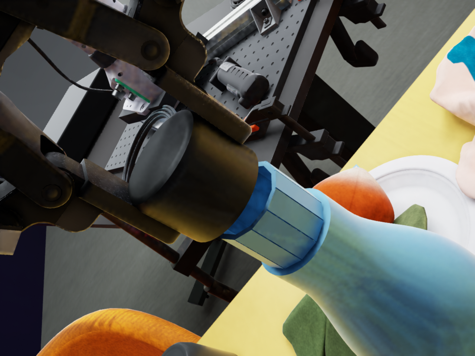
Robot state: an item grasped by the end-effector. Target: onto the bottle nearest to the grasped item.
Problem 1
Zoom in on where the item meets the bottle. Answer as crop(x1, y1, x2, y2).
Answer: crop(120, 120, 300, 300)
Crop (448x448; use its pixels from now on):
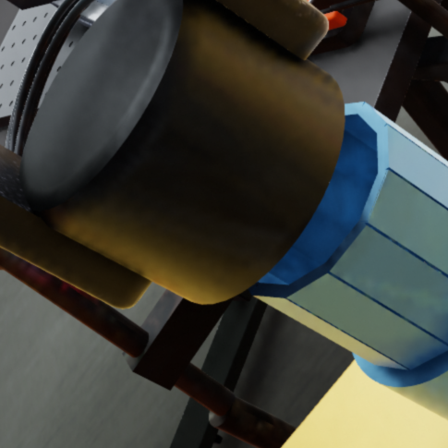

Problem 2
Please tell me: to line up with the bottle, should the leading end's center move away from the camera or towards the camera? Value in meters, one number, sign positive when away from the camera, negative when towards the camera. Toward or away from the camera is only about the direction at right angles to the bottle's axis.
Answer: -0.0022

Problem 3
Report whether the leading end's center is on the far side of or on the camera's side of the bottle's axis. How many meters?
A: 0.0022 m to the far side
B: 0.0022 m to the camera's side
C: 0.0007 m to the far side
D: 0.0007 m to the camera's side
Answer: A

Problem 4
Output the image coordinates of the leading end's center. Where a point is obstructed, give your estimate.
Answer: (253, 182)

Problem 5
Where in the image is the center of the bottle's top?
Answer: (308, 197)

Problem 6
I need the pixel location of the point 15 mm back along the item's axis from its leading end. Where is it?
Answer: (171, 131)

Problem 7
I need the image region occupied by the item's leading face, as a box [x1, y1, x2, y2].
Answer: [169, 68, 346, 303]

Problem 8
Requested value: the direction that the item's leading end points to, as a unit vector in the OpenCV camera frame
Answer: [0.73, 0.48, 0.49]

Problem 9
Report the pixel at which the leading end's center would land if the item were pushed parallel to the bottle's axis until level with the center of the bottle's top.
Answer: (292, 207)

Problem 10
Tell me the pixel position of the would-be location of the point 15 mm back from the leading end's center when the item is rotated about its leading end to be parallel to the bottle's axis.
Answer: (171, 131)
